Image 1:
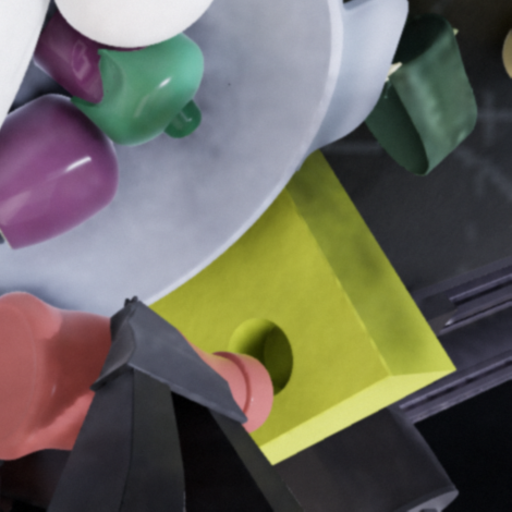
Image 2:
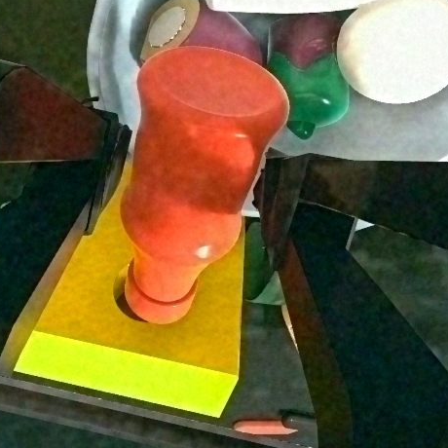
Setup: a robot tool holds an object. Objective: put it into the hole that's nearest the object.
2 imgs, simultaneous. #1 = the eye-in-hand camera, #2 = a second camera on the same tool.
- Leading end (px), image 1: [242, 393]
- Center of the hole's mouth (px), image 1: [258, 358]
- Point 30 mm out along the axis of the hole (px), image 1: [188, 361]
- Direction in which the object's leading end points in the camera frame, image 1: [0.76, 0.18, 0.62]
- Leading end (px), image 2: [158, 294]
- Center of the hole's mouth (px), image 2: [146, 289]
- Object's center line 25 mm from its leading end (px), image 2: [172, 239]
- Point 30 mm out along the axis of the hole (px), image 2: [153, 238]
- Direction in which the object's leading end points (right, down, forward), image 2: [-0.16, 0.80, 0.58]
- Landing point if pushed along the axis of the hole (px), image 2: [152, 325]
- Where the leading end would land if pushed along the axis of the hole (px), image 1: [288, 389]
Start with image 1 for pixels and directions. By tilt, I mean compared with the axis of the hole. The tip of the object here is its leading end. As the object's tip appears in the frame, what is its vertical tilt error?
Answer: Tip tilted down
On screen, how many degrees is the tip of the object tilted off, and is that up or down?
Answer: 7°, down
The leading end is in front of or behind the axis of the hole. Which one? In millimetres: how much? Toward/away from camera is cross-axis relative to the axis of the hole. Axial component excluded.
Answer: 8.8 mm in front
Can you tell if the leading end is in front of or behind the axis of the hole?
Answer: In front
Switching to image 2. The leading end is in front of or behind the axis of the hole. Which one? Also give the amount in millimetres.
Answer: 12.2 mm in front
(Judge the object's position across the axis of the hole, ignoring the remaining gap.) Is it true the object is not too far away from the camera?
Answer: Yes
